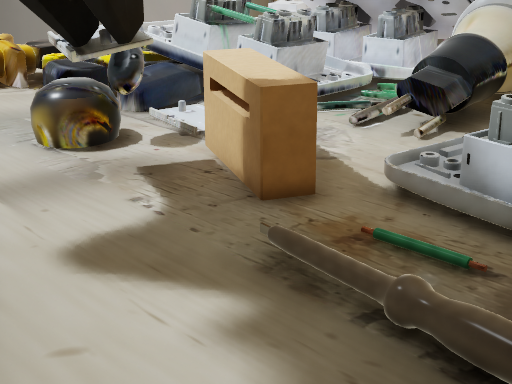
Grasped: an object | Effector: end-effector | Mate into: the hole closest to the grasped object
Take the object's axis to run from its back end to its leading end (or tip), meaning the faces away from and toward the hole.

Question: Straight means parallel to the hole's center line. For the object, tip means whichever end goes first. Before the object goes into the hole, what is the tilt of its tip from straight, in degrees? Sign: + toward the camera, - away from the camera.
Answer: -2°
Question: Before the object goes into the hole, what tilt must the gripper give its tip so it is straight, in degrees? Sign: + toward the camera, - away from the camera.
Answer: +2°
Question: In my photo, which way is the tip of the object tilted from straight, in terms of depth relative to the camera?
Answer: Away from the camera
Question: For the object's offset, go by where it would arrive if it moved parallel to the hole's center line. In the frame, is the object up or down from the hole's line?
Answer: It's up from the line in the frame.
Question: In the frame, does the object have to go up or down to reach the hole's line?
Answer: It has to go down in the frame.
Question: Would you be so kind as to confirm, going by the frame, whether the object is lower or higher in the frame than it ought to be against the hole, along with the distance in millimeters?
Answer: Higher, 24.7 mm
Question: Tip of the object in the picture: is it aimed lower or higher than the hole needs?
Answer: higher
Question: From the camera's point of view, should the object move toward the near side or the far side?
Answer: Toward the near side.
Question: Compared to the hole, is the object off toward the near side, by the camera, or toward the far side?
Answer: Toward the far side, 5.5 mm.
